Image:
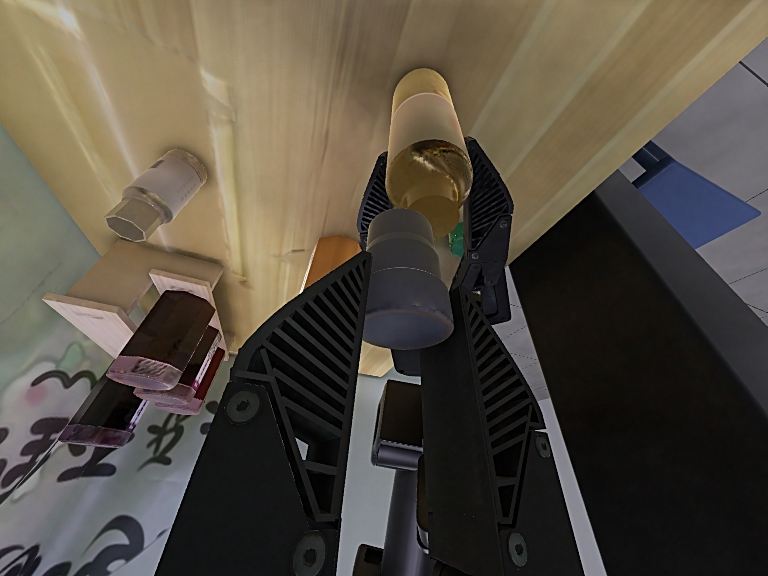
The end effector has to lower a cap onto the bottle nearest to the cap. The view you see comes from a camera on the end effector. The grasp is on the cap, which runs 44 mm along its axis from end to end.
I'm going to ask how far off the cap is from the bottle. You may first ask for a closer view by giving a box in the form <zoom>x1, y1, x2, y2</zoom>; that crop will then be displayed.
<zoom>280, 110, 540, 370</zoom>
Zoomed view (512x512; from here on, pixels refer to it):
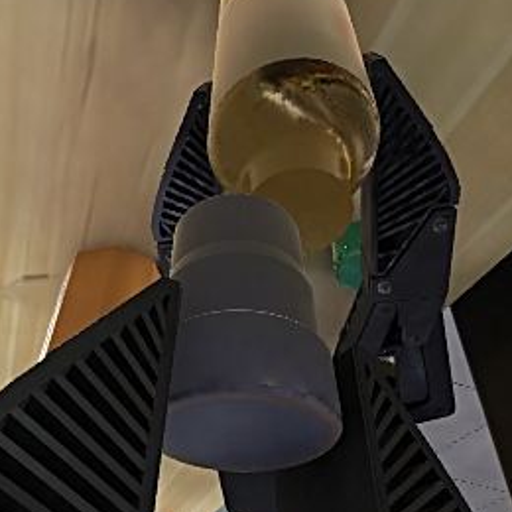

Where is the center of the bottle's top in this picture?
(298, 214)

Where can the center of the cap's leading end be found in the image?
(236, 243)

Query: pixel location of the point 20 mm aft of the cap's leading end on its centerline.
(236, 318)

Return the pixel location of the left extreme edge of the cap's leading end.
(174, 247)

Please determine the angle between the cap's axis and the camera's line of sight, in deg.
45°

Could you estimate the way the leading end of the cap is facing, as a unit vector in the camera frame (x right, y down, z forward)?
[0.04, -0.83, 0.55]

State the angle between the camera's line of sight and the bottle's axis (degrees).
38°

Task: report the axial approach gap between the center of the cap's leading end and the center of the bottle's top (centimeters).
1.5 cm

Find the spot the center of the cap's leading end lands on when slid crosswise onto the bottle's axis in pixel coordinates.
(302, 257)

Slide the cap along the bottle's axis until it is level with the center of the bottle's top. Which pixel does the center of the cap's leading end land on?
(237, 200)

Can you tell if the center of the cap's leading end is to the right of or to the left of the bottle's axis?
left

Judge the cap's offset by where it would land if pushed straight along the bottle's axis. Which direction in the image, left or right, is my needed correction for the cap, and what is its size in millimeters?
Right, 14 mm

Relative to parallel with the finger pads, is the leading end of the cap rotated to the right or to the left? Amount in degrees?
left, 2°

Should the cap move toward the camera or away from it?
away

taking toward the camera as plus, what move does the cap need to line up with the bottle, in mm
-5 mm

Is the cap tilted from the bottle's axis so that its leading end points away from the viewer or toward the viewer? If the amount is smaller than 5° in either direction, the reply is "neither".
neither
